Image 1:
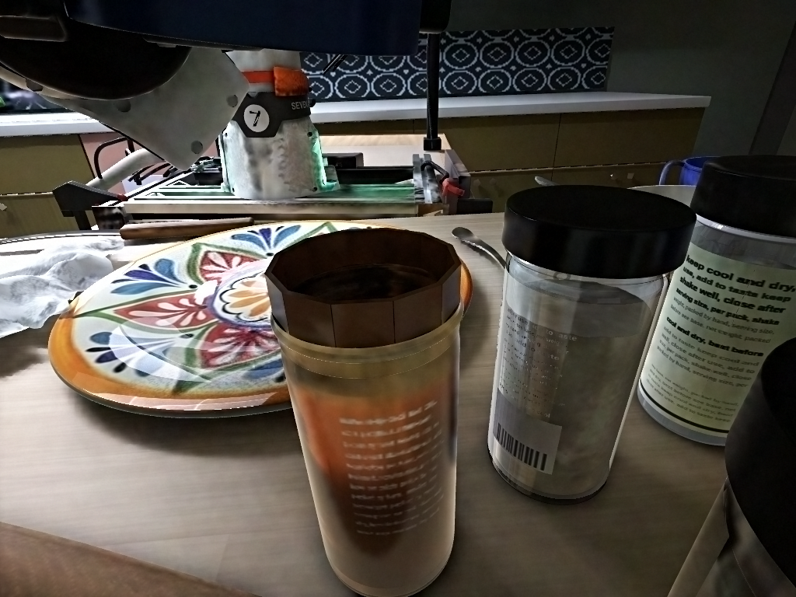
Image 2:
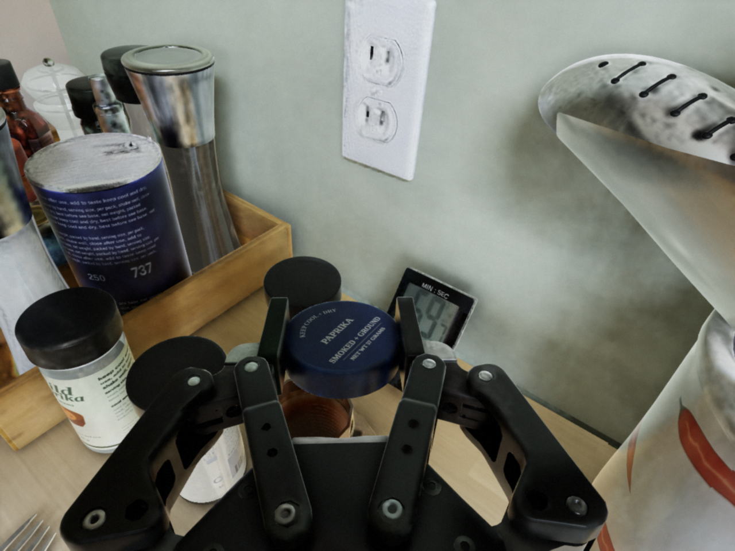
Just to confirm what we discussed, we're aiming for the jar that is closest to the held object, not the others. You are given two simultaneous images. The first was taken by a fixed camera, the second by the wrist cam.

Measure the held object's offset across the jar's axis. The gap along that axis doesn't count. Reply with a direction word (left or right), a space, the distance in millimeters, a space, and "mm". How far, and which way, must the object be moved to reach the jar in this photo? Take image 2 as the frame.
left 15.5 mm
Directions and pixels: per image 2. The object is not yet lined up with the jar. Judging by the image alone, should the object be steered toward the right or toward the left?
Toward the left
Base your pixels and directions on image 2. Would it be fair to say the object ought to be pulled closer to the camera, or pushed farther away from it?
pushed
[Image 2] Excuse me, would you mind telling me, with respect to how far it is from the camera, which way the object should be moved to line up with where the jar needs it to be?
Farther from the camera
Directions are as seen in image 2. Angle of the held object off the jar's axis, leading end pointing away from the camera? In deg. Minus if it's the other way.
-10
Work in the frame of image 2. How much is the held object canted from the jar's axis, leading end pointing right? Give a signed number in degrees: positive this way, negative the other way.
1
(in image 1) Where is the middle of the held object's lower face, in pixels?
(261, 34)
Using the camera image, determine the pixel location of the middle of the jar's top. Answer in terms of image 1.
(364, 258)
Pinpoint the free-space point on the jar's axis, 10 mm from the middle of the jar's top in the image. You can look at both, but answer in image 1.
(360, 215)
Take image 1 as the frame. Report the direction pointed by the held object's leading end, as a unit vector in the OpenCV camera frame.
[-0.10, 0.82, 0.56]
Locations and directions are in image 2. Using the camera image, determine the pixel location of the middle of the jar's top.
(309, 409)
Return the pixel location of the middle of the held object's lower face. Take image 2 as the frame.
(342, 357)
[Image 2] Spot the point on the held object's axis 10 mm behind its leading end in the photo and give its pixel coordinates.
(342, 338)
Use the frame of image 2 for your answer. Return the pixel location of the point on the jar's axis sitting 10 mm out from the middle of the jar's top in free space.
(308, 397)
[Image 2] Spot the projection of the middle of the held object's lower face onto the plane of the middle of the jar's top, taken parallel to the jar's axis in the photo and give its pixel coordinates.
(340, 412)
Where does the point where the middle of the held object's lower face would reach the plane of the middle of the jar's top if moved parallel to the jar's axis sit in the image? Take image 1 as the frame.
(300, 277)
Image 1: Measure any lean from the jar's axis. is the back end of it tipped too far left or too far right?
right
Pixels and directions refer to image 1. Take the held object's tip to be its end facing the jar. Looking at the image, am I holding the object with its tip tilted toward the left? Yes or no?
Yes
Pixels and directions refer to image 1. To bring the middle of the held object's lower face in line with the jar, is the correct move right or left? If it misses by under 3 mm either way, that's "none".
Right
